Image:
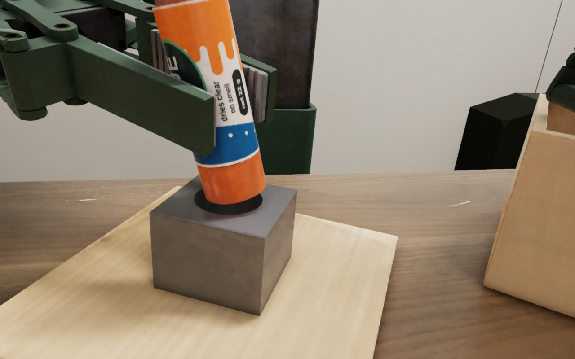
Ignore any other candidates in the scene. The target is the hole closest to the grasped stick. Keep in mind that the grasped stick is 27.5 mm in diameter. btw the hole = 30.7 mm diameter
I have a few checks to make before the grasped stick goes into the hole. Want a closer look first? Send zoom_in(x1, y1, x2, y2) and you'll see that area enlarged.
zoom_in(70, 0, 370, 300)
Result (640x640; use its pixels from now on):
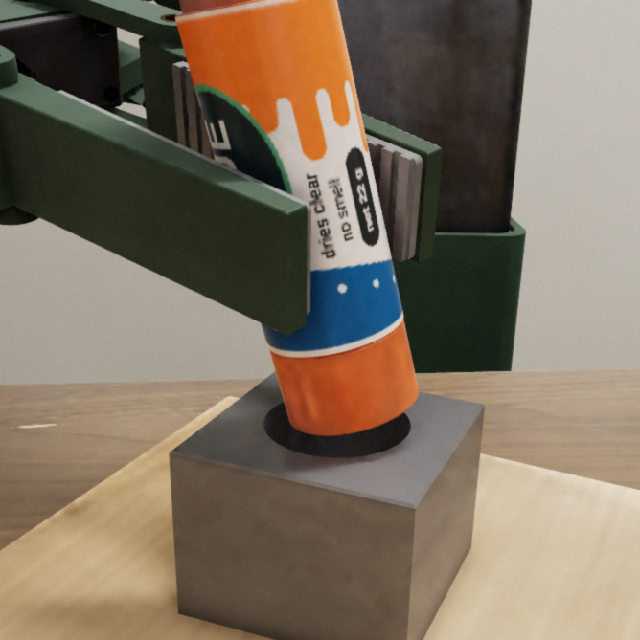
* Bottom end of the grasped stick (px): [354, 404]
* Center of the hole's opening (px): [338, 422]
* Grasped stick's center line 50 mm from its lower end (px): [295, 163]
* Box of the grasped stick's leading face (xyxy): [289, 375, 418, 436]
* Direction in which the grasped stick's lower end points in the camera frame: [0.17, 0.90, 0.41]
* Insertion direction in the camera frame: [-0.08, 0.91, 0.40]
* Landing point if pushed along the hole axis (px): [353, 428]
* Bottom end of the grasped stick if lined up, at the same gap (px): [338, 399]
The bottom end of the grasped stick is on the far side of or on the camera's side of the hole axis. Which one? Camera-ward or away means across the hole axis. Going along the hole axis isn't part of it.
Camera's side
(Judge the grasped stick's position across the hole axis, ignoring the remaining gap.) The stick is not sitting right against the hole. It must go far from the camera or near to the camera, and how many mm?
Far from the camera, by 2 mm.
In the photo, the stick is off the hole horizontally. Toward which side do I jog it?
The left side
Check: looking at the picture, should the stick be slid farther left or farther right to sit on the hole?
Farther left
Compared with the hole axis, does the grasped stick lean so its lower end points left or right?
Right
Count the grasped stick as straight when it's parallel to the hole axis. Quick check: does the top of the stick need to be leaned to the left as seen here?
No.
